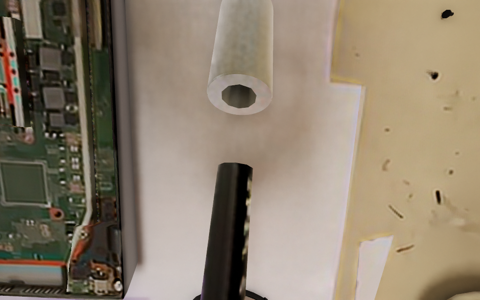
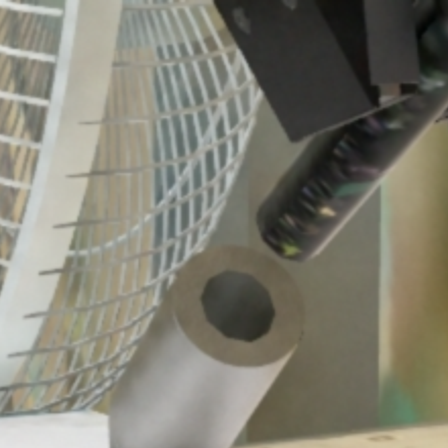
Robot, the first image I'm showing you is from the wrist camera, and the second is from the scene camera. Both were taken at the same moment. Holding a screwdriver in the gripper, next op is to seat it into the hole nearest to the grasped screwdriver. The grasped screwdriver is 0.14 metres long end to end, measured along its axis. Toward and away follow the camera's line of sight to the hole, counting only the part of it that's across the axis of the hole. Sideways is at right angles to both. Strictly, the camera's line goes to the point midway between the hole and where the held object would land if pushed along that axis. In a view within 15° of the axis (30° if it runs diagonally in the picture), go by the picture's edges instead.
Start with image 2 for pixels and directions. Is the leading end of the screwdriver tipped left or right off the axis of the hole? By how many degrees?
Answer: left, 4°
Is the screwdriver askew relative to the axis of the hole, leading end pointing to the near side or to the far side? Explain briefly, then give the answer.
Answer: Leading end at (289, 227)
50 mm back along its center line: (421, 69)
If it were straight, that would be at (411, 26)
The difference has a component of 30.8 px to the near side
At about 6.56 px/mm, that's 30.8 / 6.56 = 4.7 mm
Its tail end leans asin(4.7 / 50) = 5° that way, so its leading end points to the far side
Answer: far side
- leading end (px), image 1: (236, 167)
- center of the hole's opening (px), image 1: (239, 97)
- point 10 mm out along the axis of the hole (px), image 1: (237, 125)
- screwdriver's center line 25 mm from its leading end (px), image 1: (226, 271)
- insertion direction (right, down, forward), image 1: [0.07, -0.92, 0.39]
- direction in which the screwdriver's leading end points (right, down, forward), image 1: [0.09, -0.96, 0.28]
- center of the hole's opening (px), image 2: (239, 305)
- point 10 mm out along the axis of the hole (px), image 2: (258, 273)
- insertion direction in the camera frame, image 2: [-0.23, 0.43, 0.87]
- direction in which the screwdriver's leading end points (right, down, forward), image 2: [-0.24, 0.32, 0.92]
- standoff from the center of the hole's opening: 22.9 mm
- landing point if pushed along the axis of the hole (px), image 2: (243, 303)
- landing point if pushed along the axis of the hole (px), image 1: (241, 97)
